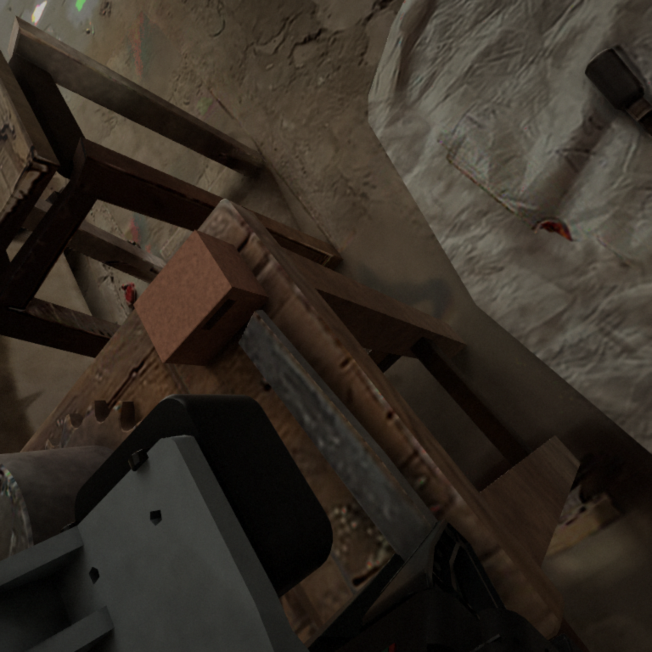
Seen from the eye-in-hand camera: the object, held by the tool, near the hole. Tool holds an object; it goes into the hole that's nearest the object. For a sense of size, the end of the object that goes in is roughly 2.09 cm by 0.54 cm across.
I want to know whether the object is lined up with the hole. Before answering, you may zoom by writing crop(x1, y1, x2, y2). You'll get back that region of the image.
crop(140, 190, 420, 470)
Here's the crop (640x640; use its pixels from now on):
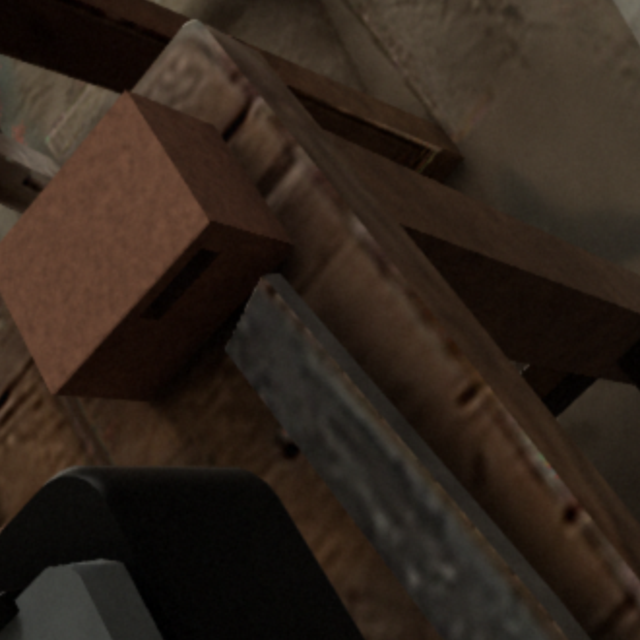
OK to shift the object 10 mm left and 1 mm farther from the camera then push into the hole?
No. Tilt the object's rear end 6° left, pivoting on its leading end. Turn it 14° clockwise, as seen from its rear end. Then make that move, and guide it straight in.
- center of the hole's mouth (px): (179, 285)
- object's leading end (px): (250, 308)
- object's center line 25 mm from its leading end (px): (319, 395)
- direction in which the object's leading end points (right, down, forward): [-0.61, -0.69, 0.38]
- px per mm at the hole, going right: 4.8
